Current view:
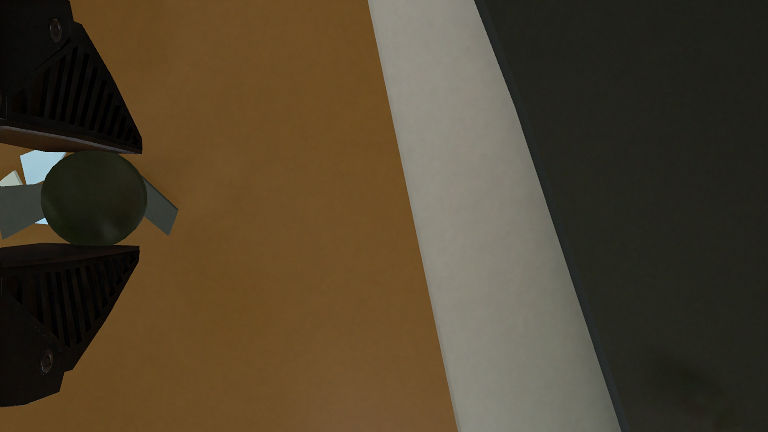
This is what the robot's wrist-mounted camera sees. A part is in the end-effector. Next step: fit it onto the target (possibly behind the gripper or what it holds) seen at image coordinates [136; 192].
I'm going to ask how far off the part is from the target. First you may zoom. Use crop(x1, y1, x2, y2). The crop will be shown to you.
crop(0, 80, 220, 300)
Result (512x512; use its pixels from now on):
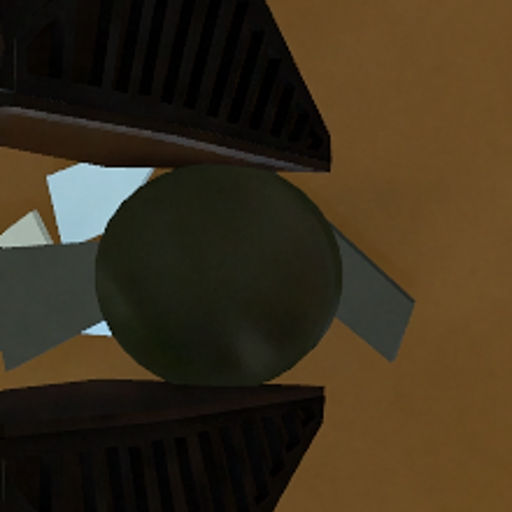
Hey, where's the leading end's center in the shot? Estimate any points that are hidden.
[228, 273]
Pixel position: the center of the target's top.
[318, 262]
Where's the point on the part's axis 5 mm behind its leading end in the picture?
[218, 277]
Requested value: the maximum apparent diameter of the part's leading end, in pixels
234 px
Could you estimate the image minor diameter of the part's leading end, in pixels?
219 px
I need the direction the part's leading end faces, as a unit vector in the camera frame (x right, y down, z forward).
[-0.16, -0.13, 0.98]
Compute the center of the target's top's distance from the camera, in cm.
24.7 cm
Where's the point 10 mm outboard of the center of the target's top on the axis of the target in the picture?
[293, 272]
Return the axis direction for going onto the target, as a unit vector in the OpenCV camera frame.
[0.00, -0.15, 0.99]
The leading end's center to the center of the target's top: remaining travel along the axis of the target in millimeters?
30.2 mm
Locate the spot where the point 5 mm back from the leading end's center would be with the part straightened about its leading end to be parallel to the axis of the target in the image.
[211, 278]
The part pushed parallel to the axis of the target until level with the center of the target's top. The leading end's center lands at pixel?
[312, 244]
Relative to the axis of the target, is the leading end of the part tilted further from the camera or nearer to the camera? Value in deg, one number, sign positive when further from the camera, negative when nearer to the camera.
9
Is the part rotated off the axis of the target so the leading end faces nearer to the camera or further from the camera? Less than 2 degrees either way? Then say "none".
Further
